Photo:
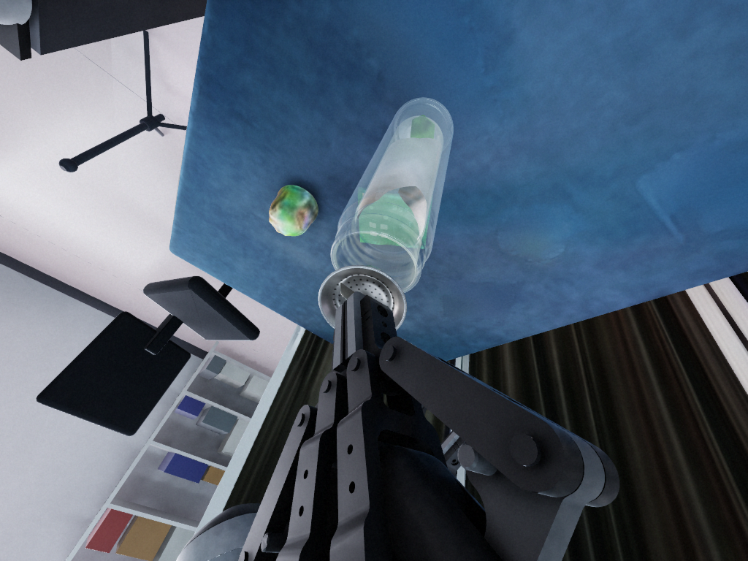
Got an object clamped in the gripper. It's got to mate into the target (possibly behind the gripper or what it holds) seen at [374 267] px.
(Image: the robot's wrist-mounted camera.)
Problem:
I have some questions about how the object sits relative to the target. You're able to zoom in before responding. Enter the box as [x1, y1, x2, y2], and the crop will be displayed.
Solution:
[300, 150, 470, 320]
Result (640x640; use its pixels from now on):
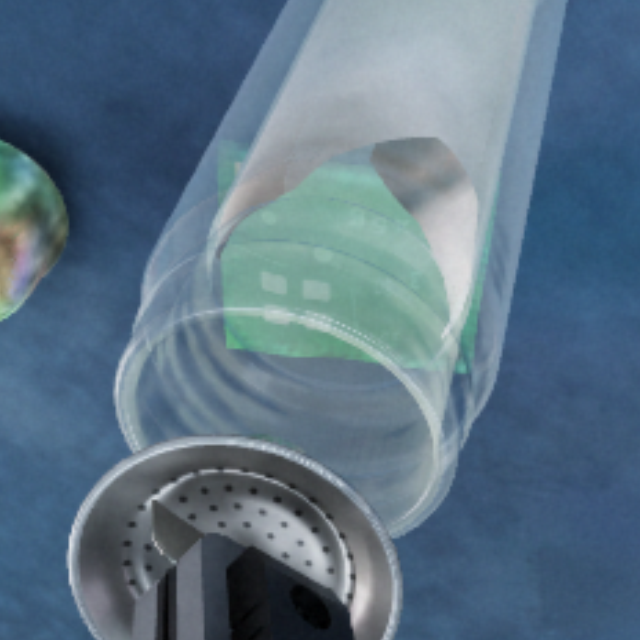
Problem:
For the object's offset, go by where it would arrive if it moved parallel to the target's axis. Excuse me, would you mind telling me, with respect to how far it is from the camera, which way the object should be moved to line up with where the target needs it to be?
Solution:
Nearer the camera
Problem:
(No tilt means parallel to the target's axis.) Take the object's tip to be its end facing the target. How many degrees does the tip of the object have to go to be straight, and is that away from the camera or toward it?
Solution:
19.5°, toward the camera
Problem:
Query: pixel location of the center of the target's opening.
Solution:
(279, 441)
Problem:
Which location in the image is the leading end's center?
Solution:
(263, 490)
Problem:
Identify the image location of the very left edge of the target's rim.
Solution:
(131, 390)
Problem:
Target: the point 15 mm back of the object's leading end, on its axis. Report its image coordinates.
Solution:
(247, 541)
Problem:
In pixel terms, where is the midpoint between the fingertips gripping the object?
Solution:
(233, 628)
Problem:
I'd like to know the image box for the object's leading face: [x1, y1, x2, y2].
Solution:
[198, 431, 330, 547]
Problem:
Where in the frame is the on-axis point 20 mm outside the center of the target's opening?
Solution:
(245, 537)
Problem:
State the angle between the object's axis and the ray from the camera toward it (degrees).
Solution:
31.1 degrees
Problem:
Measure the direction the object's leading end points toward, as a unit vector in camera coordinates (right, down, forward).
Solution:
[0.15, -0.49, 0.86]
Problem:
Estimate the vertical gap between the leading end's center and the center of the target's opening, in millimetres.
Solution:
6.1 mm
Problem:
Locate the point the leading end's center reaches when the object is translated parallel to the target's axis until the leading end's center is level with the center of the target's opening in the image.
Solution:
(273, 463)
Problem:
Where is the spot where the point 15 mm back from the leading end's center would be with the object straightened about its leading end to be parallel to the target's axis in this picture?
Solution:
(237, 563)
